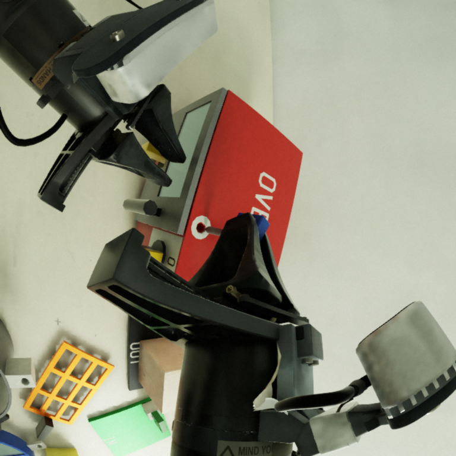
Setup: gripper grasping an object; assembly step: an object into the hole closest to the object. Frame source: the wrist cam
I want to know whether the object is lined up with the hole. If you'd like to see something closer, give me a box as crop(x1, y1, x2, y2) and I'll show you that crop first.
crop(160, 180, 260, 280)
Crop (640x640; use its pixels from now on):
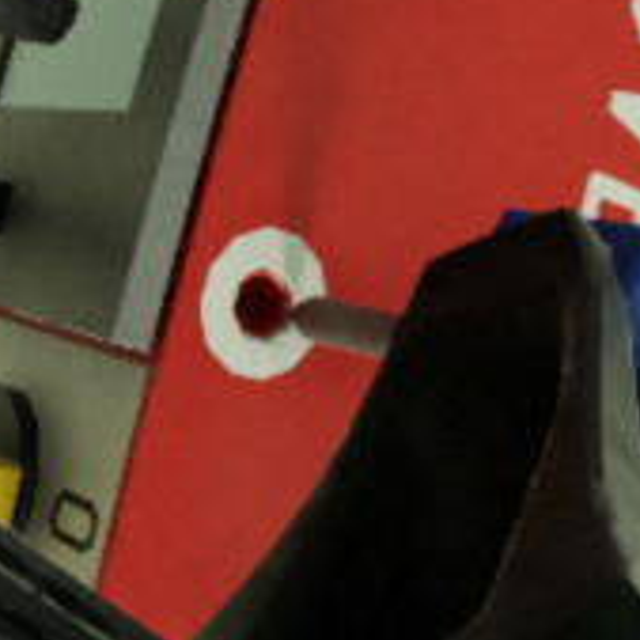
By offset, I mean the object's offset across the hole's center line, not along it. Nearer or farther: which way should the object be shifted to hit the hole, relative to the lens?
Nearer
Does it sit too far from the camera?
Yes.
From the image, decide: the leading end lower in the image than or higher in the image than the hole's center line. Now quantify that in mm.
0.4 mm lower
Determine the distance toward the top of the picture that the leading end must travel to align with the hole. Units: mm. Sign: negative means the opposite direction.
0.4
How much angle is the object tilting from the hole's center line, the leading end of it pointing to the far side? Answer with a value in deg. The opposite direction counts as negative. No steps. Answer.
0
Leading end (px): x=293, y=313
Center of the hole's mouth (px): x=265, y=303
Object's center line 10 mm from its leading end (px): x=338, y=323
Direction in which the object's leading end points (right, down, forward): [-0.66, -0.13, 0.74]
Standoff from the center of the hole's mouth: 1.8 mm
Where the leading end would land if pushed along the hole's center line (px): x=285, y=311
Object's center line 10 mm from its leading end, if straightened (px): x=338, y=323
